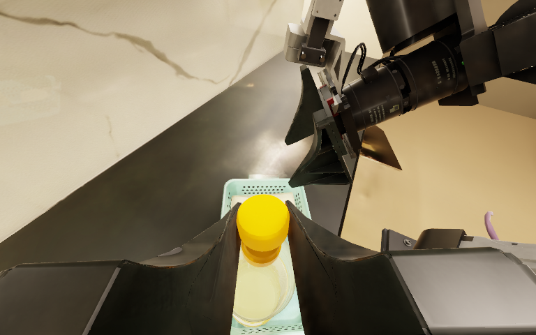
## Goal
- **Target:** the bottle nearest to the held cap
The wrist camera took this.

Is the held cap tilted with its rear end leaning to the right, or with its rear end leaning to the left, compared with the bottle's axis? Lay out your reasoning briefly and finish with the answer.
Leading end at [263, 227]
10 mm back along its center line: [263, 218]
If it were straight, that would be at [264, 220]
The difference has a component of 1.8 px to the left
At about 1.6 px/mm, that's 1.8 / 1.6 = 1.1 mm
Its rear end leans asin(1.1 / 10) = 6° that way, so its leading end points to the right
Final answer: left
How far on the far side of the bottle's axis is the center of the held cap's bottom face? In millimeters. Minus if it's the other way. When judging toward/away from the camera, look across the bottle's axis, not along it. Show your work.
Leading end at [263, 227], bottle at [262, 238]
Gap along the axis ≈ 19.0 mm
Pushed straight on, it lands at [261, 238]
Its miss has a component of 0.3 px nearer to the camera
Scale that way ≈ 1.35 px/mm
Offset = 0.3 / 1.35 = 0.2 mm
Final answer: -0.2
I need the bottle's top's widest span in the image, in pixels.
37 px
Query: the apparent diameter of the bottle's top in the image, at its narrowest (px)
36 px
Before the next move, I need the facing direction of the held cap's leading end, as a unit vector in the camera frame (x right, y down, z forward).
[0.02, 0.75, 0.66]
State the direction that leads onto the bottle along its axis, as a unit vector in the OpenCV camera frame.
[-0.08, 0.66, 0.74]
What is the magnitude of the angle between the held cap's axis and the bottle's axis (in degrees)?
9°
